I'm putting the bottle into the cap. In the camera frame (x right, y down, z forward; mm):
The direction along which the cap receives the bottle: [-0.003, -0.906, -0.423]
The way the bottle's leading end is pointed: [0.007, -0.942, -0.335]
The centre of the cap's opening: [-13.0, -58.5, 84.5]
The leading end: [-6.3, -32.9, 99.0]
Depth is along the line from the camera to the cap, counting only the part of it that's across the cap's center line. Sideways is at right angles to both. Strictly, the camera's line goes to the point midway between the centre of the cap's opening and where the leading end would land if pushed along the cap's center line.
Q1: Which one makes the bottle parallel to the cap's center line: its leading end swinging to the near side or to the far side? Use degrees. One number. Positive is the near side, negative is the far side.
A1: 5
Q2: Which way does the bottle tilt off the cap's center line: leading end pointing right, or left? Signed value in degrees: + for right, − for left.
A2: 1
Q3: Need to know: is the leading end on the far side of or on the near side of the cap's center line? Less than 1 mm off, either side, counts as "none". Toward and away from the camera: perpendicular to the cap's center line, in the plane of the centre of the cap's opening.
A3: Far side
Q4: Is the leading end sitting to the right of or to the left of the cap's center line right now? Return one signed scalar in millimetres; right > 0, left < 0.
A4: 7
